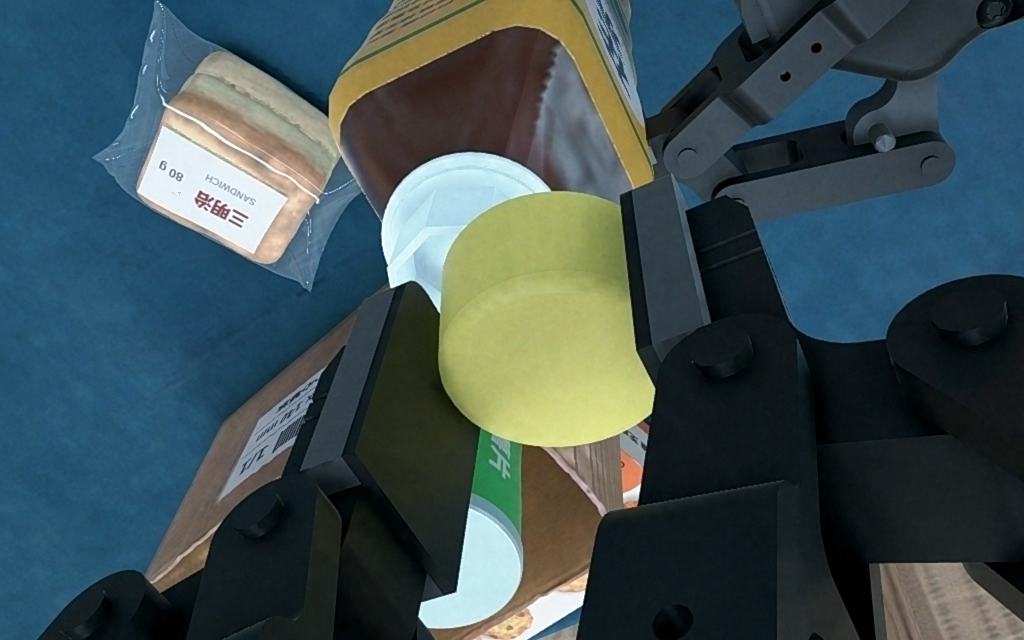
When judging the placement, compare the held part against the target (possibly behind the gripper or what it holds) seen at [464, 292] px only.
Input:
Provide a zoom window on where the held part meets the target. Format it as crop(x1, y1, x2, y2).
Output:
crop(320, 0, 850, 530)
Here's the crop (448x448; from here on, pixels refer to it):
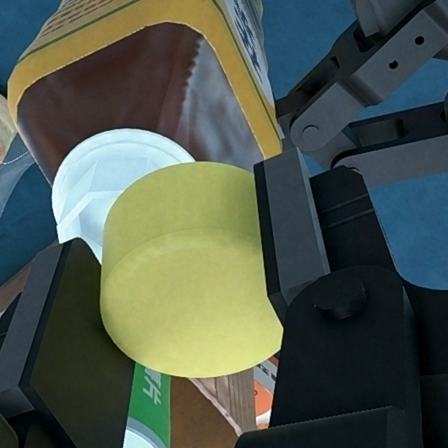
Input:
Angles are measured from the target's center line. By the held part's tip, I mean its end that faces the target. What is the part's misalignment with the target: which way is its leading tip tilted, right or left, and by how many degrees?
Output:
Left, 5 degrees
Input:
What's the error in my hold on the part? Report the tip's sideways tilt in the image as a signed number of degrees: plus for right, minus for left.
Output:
-5°
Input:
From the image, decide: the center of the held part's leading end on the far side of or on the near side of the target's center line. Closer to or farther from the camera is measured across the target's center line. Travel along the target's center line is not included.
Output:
near side
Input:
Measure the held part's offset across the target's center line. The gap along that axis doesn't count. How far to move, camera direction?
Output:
14 mm away from the camera.
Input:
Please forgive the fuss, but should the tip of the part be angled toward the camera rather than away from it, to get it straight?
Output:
No
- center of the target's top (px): (122,247)
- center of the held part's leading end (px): (197,239)
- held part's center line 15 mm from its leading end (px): (201,303)
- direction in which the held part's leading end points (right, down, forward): [-0.01, -0.67, 0.74]
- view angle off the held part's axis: 40°
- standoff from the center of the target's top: 17 mm
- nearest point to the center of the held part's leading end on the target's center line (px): (112,299)
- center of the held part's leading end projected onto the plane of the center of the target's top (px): (200,190)
